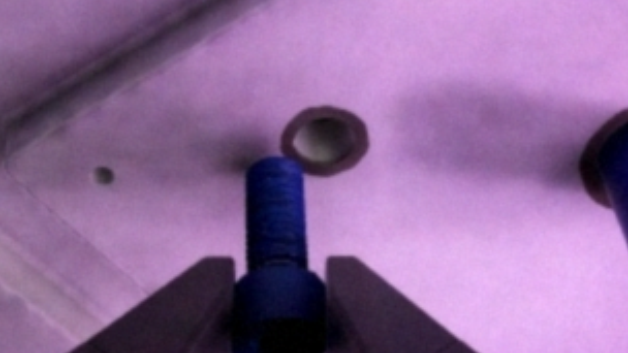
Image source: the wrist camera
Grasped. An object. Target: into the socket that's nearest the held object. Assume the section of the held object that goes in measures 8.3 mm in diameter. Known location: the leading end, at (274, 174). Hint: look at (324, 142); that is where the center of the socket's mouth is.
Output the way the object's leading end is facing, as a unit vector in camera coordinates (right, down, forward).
[-0.08, -0.72, 0.69]
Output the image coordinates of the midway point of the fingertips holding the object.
(289, 279)
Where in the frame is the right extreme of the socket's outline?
(356, 139)
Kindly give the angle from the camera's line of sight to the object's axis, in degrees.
50
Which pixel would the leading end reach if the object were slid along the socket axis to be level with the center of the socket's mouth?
(273, 157)
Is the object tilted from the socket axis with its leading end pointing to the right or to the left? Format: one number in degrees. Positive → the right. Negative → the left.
+1
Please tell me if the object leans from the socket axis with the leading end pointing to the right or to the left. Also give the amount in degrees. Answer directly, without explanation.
1 degree right
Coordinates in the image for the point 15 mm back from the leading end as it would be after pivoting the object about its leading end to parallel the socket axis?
(279, 251)
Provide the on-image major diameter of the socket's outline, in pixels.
62
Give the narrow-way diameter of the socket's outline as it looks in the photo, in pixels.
47
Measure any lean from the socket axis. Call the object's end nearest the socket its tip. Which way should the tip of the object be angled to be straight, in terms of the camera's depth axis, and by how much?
Away from the camera, 8°
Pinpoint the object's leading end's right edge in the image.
(303, 172)
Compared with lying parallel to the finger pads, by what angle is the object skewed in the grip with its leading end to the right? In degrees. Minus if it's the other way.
-3
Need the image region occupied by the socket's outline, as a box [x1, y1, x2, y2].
[293, 118, 355, 165]
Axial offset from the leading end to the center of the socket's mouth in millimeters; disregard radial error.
3.7 mm
